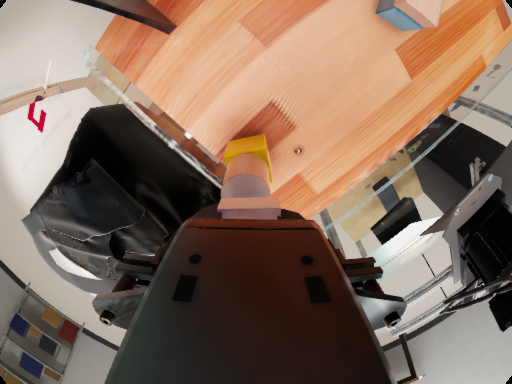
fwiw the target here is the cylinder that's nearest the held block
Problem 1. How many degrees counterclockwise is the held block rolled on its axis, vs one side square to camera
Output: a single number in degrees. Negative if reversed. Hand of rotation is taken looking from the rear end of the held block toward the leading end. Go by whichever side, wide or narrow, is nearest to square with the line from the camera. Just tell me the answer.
+4
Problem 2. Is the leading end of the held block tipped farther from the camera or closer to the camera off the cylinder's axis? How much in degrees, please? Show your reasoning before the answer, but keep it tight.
If it were straight, the held block would be seen about 40° from end-on
It's seen about 27° from end-on
Its rear end leans 40 - 27 = 13° closer to the camera, so its leading end points farther from the camera
Answer: Farther, 13 degrees
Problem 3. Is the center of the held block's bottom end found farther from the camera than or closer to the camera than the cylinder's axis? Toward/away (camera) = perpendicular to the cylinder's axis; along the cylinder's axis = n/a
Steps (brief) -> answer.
Leading end at (250, 222), cylinder at (245, 196)
Gap along the axis ≈ 13.6 mm
Pushed straight on, it lands at (250, 207)
Its miss has a component of 10.8 px farther from the camera
Scale that way ≈ 1.41 px/mm
Offset = 10.8 / 1.41 = 7.7 mm
Answer: Farther
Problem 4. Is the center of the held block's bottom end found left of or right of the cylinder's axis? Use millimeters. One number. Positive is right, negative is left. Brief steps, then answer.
Leading end at (250, 222), cylinder at (245, 196)
Gap along the axis ≈ 13.6 mm
Pushed straight on, it lands at (250, 207)
Its miss has a component of 6.1 px right
Scale that way ≈ 1.72 px/mm
Offset = 6.1 / 1.72 = 3.5 mm
Answer: +3.5
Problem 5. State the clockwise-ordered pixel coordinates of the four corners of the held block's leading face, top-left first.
(220, 197), (278, 196), (277, 244), (224, 245)
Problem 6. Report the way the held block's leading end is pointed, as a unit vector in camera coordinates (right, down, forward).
[-0.01, -0.33, 0.94]
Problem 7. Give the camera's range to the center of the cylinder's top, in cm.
12.4 cm
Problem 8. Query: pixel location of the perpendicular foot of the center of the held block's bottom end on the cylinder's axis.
(244, 210)
